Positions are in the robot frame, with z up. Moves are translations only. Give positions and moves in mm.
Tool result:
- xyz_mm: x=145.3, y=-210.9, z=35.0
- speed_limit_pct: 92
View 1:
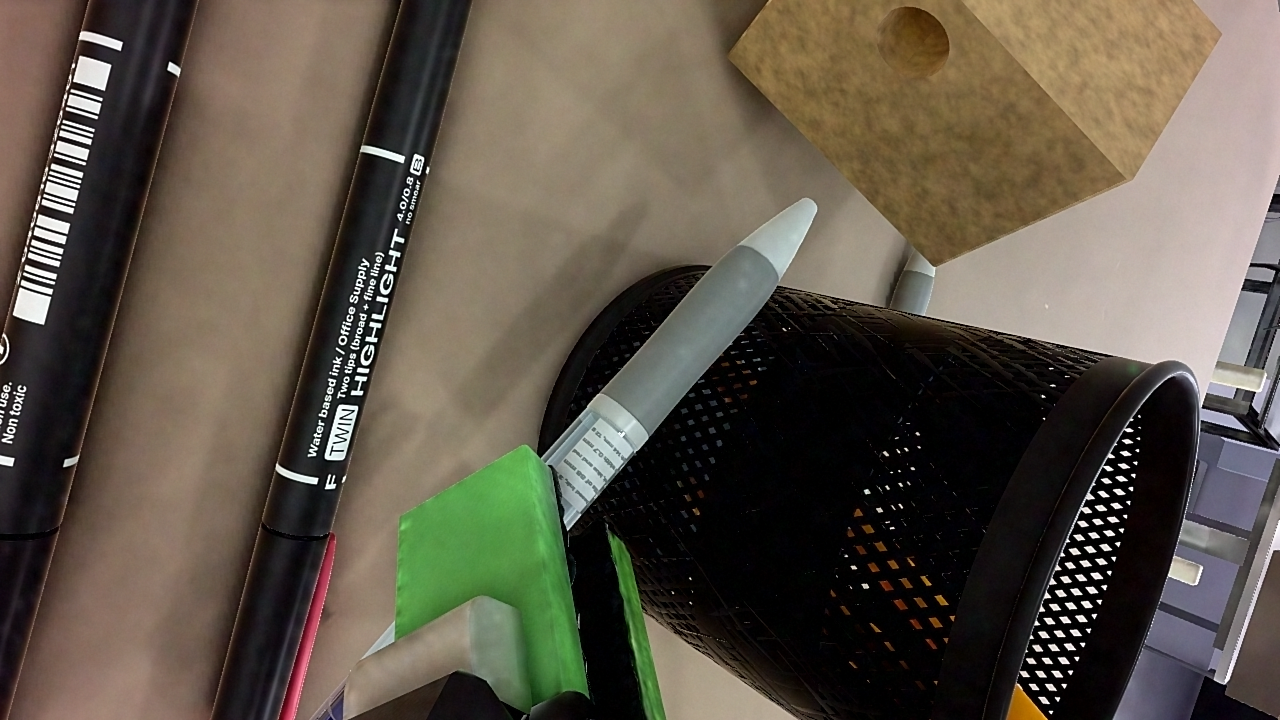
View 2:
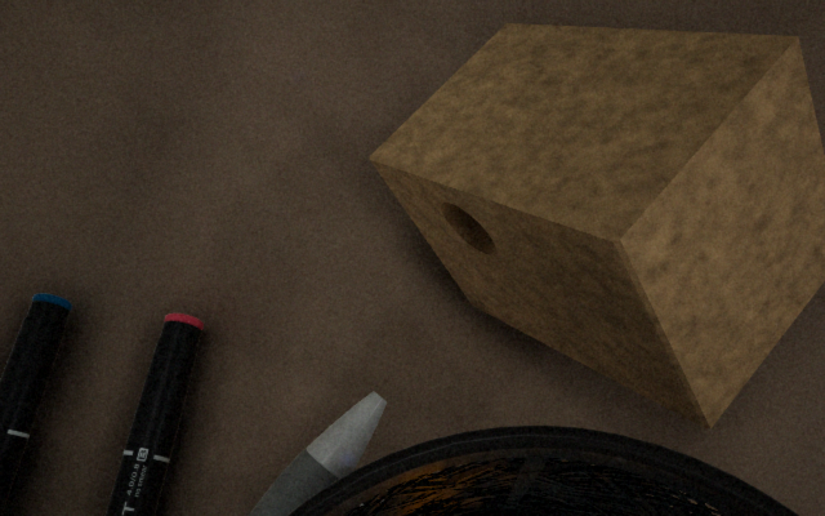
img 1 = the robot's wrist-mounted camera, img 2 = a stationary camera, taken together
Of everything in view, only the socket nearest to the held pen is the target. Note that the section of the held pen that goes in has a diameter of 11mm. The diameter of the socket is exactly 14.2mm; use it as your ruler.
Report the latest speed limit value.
92%
